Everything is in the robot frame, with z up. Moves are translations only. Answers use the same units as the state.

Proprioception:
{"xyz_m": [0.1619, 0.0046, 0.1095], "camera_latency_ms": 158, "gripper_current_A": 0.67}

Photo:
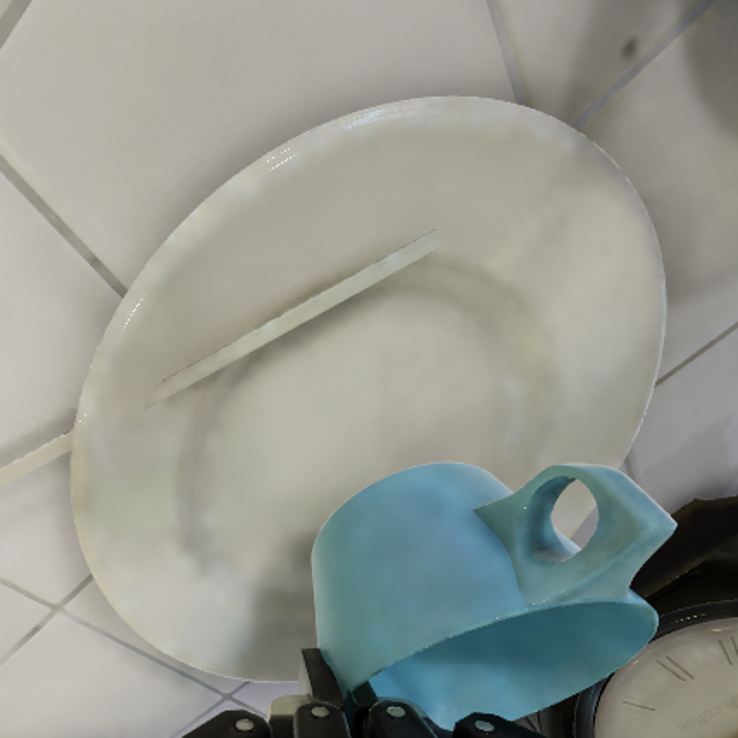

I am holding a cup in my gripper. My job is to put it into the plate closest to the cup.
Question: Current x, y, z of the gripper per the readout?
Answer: [0.1619, 0.0046, 0.1095]

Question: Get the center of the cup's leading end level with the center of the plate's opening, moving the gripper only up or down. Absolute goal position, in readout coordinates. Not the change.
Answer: [0.1619, 0.0046, 0.1014]
